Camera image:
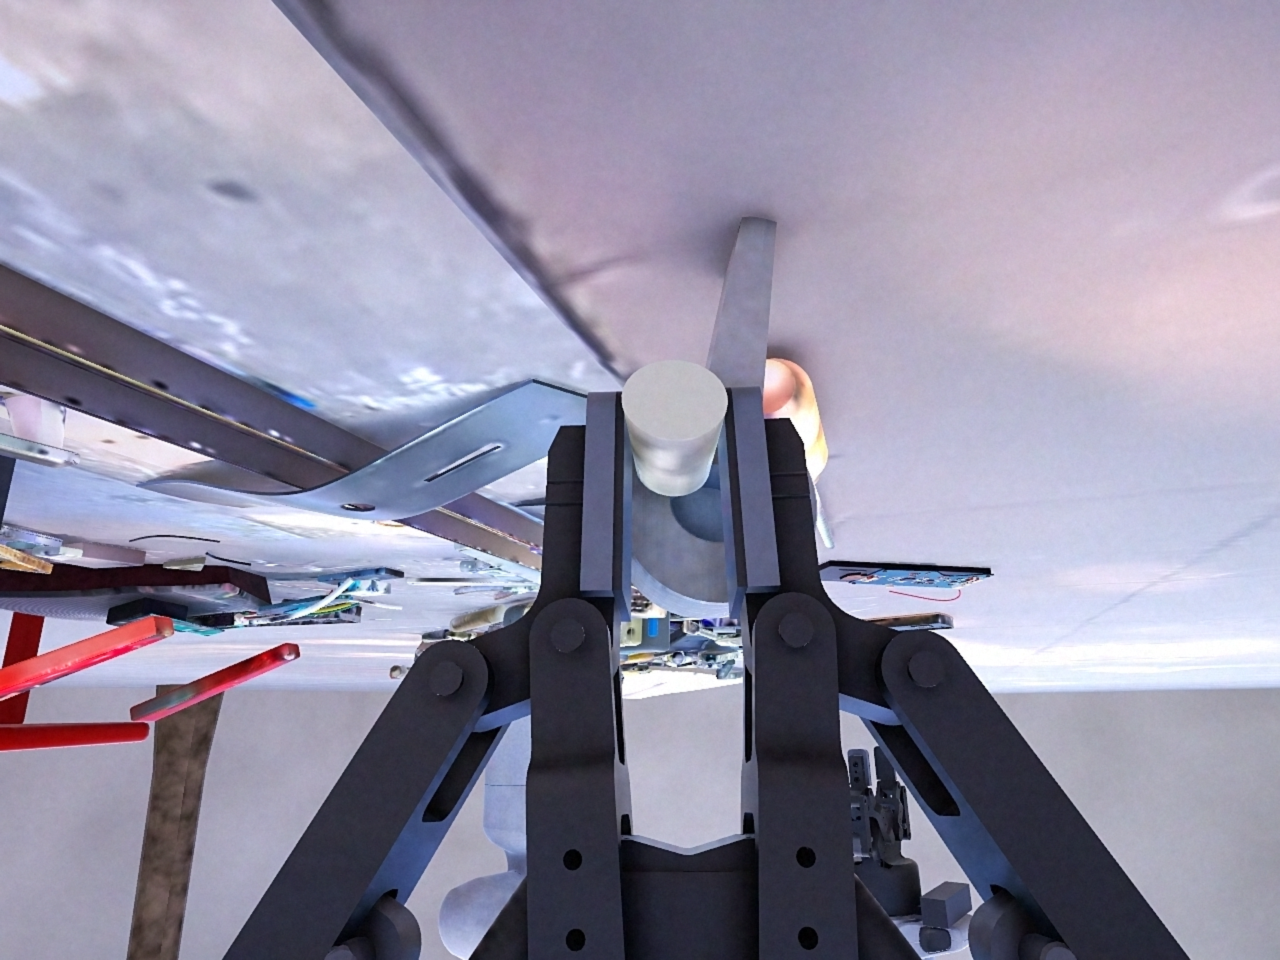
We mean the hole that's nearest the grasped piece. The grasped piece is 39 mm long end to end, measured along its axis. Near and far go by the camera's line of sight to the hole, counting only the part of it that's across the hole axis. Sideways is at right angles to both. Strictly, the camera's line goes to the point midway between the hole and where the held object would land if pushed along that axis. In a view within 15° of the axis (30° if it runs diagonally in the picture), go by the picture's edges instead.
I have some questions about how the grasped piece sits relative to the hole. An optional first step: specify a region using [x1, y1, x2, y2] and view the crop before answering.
[540, 330, 820, 610]
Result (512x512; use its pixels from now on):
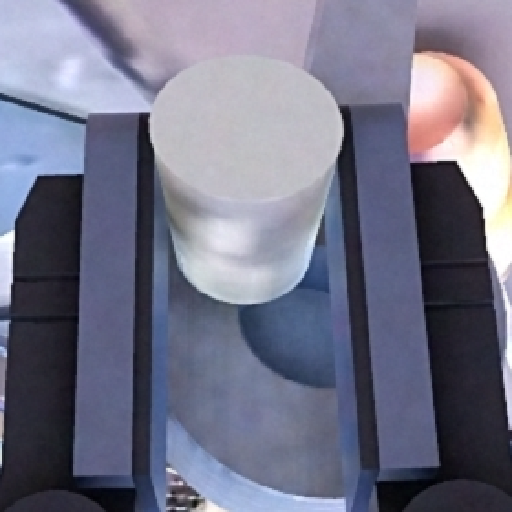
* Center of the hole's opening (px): x=324, y=315
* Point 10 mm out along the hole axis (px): x=337, y=293
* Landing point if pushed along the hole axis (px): x=240, y=258
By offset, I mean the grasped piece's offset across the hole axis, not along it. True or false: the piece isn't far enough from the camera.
False
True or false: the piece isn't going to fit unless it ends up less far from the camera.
True
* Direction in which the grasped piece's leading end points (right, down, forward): [0.03, 0.28, 0.96]
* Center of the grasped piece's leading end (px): x=242, y=252
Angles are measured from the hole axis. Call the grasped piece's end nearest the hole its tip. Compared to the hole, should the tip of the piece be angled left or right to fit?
Left.
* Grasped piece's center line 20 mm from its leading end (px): x=244, y=195
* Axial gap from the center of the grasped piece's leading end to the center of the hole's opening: 2.6 mm
